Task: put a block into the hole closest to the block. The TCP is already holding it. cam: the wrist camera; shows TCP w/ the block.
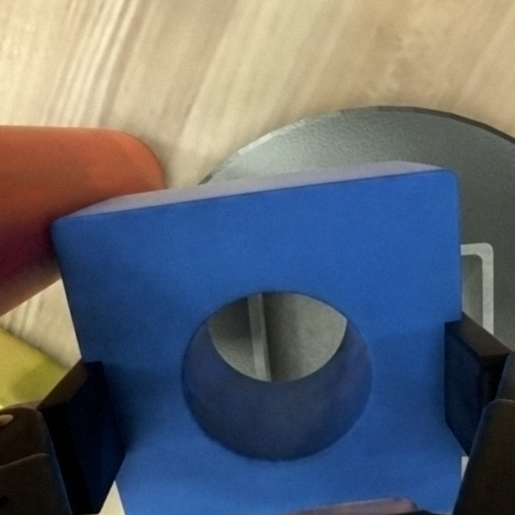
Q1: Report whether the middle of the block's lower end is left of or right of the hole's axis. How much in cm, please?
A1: left, 2.6 cm

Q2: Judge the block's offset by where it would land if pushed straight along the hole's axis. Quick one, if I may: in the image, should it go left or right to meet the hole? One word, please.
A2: right

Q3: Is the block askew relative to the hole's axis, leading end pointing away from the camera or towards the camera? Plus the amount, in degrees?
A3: towards, 3 degrees

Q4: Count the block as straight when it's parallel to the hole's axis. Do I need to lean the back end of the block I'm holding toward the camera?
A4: Yes.

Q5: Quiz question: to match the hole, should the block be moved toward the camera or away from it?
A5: Away from it

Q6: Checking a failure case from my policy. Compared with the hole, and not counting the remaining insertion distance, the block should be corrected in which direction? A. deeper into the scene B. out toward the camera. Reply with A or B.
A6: A

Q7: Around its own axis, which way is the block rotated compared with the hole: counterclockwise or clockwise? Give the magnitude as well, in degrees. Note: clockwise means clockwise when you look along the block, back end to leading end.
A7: counterclockwise, 1 degree

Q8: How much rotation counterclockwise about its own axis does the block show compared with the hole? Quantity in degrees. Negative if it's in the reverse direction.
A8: +1

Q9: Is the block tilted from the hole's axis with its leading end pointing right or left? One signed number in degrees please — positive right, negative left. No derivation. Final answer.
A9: -1

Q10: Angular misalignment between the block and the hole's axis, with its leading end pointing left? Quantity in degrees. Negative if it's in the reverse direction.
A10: +1

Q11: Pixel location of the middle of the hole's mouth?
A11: [373, 368]

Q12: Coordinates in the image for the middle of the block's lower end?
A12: [275, 317]

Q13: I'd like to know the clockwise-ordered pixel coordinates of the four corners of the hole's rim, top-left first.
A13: [254, 274], [483, 252], [482, 455], [277, 471]

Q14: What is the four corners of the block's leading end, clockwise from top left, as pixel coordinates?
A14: [108, 196], [407, 156], [419, 422], [165, 450]

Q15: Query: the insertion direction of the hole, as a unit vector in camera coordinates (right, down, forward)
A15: [0.02, -0.26, 0.96]

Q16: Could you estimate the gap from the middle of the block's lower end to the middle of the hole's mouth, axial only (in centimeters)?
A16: 3.5 cm

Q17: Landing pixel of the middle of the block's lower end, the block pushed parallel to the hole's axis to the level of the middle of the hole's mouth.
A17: [277, 285]

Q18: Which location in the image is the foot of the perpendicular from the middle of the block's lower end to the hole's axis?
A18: [394, 418]

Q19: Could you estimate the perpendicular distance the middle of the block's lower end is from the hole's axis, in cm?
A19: 4.6 cm
